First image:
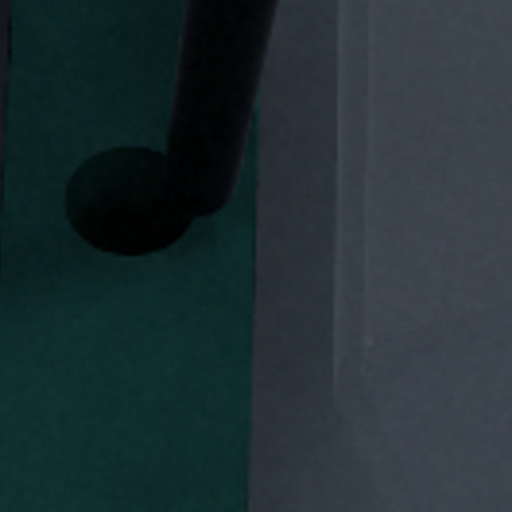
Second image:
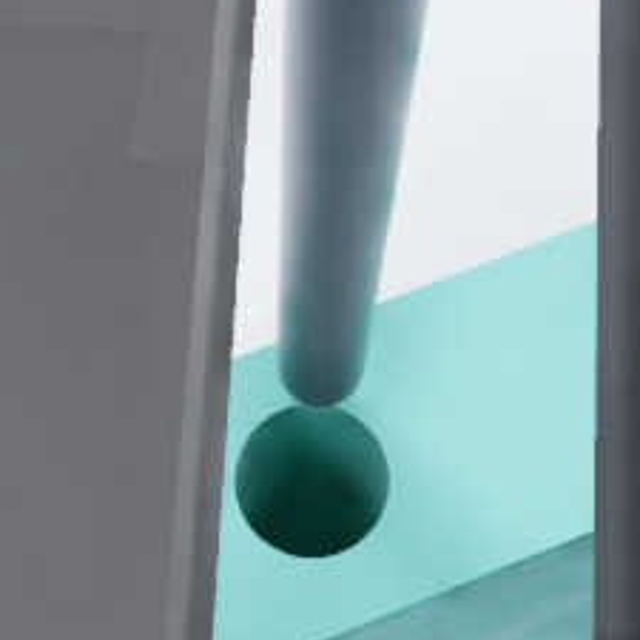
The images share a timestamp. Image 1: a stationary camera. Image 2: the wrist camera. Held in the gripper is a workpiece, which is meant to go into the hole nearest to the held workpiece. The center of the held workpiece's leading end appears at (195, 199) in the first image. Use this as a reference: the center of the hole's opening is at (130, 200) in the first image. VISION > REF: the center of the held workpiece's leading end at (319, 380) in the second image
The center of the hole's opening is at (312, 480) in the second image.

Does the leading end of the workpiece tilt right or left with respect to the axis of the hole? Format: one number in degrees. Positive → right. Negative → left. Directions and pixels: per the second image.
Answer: 1

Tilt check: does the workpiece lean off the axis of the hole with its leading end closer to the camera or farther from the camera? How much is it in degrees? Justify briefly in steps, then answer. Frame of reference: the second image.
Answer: If it were straight, the workpiece would be seen about 17° from end-on
It's seen about 22° from end-on
Its upper end leans 22 - 17 = 5° farther from the camera, so its leading end points closer to the camera
Final answer: closer, 5 deg

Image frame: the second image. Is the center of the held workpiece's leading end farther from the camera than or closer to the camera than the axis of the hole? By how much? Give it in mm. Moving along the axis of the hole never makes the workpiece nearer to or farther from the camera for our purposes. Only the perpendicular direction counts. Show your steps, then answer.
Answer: The second image: leading end at (319, 380), hole at (312, 480)
The first image: leading end at (195, 199), hole at (130, 200)
Let g be the gap along the axis, d the offset away from the second image's camera, and s the offset to the right in the second image
s ≈ -0.3 mm
In the second image it looks 5.0 mm out along the axis: 0.27 g + 0.96 d = 5.0
In the first image it looks 0.1 mm out along the axis: 0.57 g - 0.42 d - 0.71 s = 0.1
Solving: g = 3.0 mm, d = 4.4 mm
Final answer: farther, 4.4 mm
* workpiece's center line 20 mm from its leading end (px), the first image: (228, 16)
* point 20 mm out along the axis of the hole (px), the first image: (132, 7)
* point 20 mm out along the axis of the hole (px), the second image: (327, 363)
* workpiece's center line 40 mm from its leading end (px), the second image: (354, 17)
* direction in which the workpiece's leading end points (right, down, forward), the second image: [-0.06, 0.58, 0.81]
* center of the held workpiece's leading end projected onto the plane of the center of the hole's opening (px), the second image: (317, 397)
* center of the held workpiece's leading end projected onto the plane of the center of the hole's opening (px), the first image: (195, 227)
